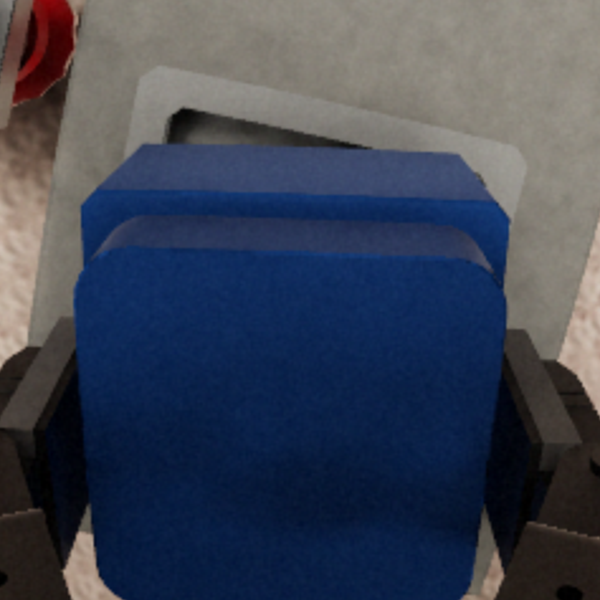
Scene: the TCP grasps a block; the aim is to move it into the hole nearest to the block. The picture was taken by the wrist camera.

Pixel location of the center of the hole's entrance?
(296, 302)
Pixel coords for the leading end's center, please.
(295, 311)
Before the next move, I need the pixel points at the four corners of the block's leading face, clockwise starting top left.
(131, 142), (470, 153), (441, 461), (142, 451)
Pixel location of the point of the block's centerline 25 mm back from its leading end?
(291, 367)
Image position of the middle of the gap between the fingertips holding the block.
(290, 383)
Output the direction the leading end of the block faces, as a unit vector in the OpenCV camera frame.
[0.00, -0.35, 0.94]
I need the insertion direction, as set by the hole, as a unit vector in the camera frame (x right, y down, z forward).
[-0.07, -0.27, 0.96]
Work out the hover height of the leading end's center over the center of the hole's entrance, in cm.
0.7
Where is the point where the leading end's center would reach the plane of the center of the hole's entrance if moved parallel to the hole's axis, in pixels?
(294, 301)
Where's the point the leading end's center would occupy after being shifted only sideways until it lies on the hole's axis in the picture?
(298, 313)
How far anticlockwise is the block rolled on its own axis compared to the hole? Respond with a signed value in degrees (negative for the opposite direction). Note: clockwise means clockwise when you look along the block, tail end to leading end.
11
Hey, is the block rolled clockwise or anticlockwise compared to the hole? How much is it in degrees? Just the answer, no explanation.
11° anticlockwise
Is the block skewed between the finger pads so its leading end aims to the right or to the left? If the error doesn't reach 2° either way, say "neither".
neither
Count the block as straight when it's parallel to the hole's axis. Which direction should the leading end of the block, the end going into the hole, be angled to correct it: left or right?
left
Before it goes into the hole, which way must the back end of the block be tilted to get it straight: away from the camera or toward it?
The back end must be tilted 4° toward the camera.
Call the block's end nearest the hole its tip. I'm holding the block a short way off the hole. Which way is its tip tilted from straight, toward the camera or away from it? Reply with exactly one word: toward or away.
toward
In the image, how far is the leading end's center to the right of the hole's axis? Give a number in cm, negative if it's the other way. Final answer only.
0.0
